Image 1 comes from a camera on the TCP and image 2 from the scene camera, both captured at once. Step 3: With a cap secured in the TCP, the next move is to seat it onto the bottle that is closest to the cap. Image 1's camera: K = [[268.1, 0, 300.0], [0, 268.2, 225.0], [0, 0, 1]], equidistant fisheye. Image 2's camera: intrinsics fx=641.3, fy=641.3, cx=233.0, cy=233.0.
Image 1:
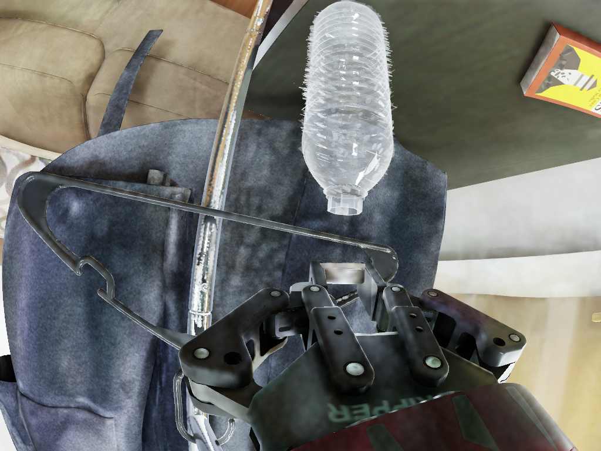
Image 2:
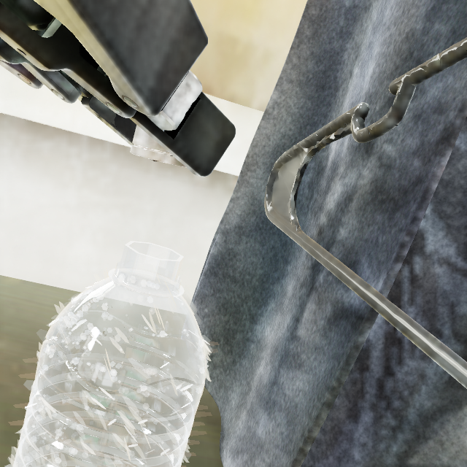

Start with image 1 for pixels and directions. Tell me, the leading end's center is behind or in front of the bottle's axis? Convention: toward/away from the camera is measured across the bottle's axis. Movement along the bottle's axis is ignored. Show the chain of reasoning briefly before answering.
Image 1: leading end at (342, 263), bottle at (344, 211)
Image 2: leading end at (168, 161), bottle at (154, 250)
Let g be the gap along the axis, d the offset away from image 1's camera, and s the offset to the right in image 1
s ≈ 0.7 mm
In image 1 it looks 32.2 mm out along the axis: 0.97 g + 0.25 d = 32.2
In image 2 it looks -3.6 mm across the axis (right is positive): 0.69 d - 0.72 s = -3.6
Solving: g = 34.4 mm, d = -4.5 mm
=> in front

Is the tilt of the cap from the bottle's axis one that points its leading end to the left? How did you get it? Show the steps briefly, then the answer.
Leading end at (342, 263)
10 mm back along its center line: (341, 280)
If it were straight, that would be at (340, 280)
The difference has a component of 1.0 px to the right
At about 1.63 px/mm, that's 1.0 / 1.63 = 0.6 mm
Its tail end leans asin(0.6 / 10) = 3° that way, so its leading end points to the left
=> yes

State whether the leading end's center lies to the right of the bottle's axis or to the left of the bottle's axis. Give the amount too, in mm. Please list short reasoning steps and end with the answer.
Leading end at (342, 263), bottle at (344, 211)
Gap along the axis ≈ 34.3 mm
Pushed straight on, it lands at (345, 209)
Its miss has a component of 1.1 px to the right
Scale that way ≈ 1.55 px/mm
Offset = 1.1 / 1.55 = 0.7 mm
=> 0.7 mm right

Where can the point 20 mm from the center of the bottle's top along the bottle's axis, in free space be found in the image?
(342, 241)

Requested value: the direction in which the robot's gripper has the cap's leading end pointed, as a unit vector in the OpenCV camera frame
[0.03, -0.98, 0.19]

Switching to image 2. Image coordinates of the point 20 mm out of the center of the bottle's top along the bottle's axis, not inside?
(168, 200)

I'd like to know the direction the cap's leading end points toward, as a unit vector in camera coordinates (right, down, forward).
[-0.23, 0.96, 0.14]

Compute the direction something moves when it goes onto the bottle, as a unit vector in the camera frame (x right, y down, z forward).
[-0.27, 0.95, 0.18]

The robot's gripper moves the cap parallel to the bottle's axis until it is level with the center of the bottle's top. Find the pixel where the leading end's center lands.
(145, 250)
